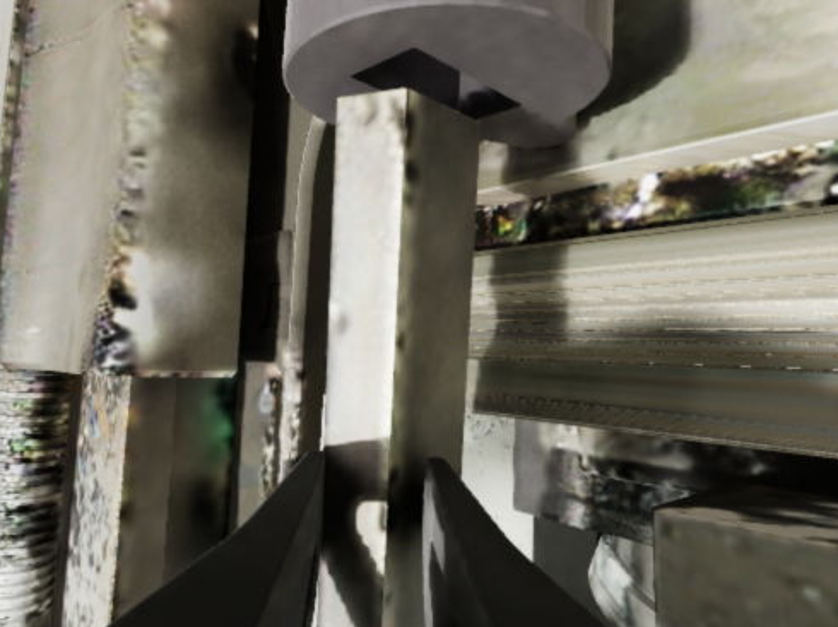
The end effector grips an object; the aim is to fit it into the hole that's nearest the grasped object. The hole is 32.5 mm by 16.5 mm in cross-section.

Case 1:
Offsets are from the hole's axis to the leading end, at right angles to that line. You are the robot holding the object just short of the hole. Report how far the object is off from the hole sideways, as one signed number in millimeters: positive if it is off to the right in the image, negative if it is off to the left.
-5 mm

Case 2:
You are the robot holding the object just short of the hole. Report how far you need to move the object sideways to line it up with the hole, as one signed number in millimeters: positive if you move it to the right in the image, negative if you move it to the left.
+5 mm

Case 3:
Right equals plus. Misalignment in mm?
-5 mm

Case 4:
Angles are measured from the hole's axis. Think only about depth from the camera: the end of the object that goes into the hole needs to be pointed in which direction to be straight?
Away from the camera

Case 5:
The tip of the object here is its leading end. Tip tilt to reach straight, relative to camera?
9° away from the camera.

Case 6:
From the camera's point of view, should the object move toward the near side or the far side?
Toward the far side.

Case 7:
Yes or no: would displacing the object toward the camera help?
No
